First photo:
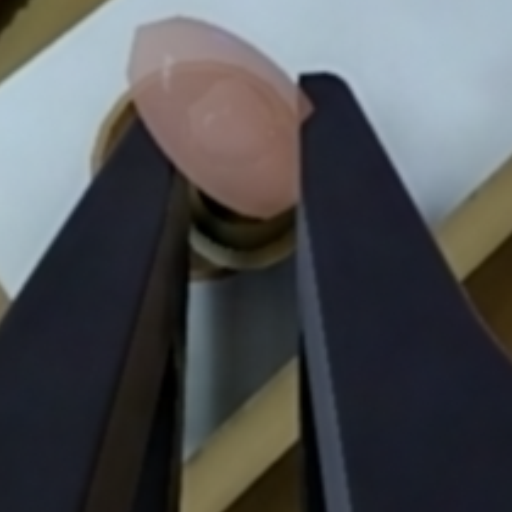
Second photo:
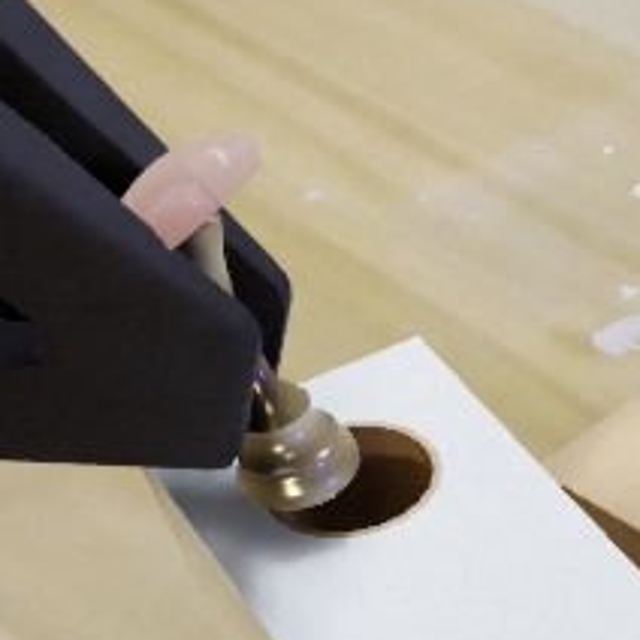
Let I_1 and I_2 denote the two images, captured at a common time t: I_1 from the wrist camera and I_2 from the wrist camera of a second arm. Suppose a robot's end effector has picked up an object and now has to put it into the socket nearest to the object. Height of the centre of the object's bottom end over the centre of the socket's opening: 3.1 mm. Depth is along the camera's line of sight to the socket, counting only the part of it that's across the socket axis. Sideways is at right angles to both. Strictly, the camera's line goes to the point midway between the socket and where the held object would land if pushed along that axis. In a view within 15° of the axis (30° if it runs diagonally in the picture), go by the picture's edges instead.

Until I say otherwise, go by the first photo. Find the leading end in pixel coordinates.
[246, 190]
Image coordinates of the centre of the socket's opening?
[198, 166]
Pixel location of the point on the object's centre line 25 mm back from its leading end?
[232, 115]
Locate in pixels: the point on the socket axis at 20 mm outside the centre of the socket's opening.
[183, 79]
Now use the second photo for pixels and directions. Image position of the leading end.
[303, 473]
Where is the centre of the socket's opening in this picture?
[352, 477]
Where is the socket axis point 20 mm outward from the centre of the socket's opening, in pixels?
[280, 266]
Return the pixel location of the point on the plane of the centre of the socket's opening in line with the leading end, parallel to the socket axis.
[313, 502]
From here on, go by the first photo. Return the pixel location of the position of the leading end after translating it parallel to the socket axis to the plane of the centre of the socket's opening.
[247, 202]
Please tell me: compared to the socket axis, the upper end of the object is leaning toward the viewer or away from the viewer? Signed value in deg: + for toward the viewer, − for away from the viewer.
5
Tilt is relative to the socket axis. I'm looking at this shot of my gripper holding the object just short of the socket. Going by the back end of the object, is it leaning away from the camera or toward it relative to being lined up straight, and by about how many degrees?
Toward the camera, 5°
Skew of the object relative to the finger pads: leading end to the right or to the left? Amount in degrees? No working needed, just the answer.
right, 1°
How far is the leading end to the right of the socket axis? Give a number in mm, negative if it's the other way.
3
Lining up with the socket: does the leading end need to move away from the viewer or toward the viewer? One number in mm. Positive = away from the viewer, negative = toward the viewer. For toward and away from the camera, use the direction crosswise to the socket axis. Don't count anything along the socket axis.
3
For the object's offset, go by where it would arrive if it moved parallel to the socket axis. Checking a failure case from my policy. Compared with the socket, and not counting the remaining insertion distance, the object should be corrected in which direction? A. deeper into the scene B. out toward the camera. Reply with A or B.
A
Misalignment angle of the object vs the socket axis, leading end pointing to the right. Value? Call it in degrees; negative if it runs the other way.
1
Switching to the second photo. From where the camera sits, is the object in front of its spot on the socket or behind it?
in front
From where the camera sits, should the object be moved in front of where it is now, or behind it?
behind
